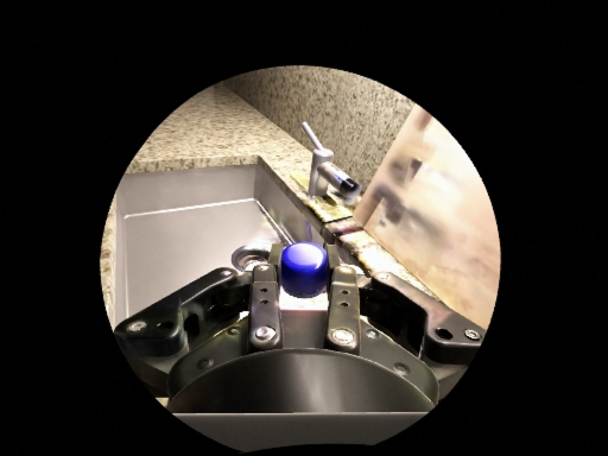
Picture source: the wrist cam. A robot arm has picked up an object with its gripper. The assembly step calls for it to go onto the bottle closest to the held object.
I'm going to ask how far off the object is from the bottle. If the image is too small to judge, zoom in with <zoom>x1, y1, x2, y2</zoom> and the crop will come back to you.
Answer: <zoom>240, 230, 360, 350</zoom>
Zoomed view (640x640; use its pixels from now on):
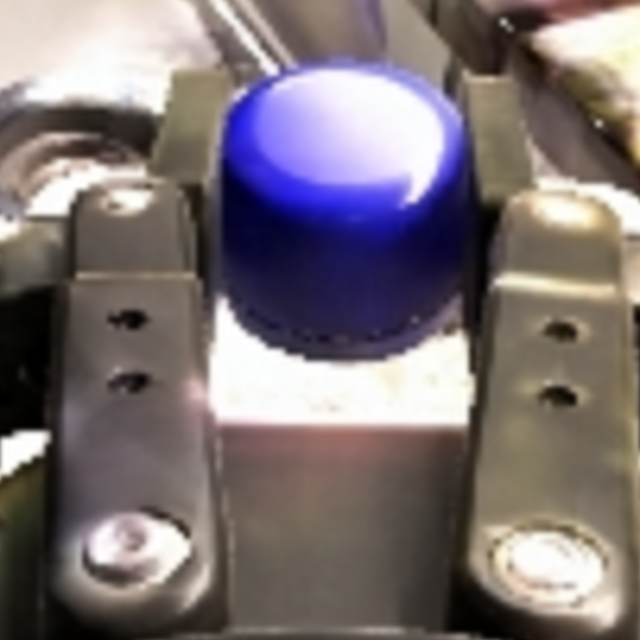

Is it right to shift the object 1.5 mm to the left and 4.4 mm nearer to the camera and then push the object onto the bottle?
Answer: Not yet. Tilt the object's back end 7.6 deg to the right, pivoting on its leading end. Then make that move, and guide it straight on.
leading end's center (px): (343, 273)
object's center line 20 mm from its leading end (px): (341, 149)
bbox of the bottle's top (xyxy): [216, 286, 415, 442]
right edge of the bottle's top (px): (415, 377)
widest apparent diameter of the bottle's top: 199 px
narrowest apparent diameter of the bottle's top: 152 px
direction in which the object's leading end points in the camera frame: [0.01, 0.83, 0.56]
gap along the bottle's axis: 11.5 mm
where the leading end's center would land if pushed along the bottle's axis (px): (332, 336)
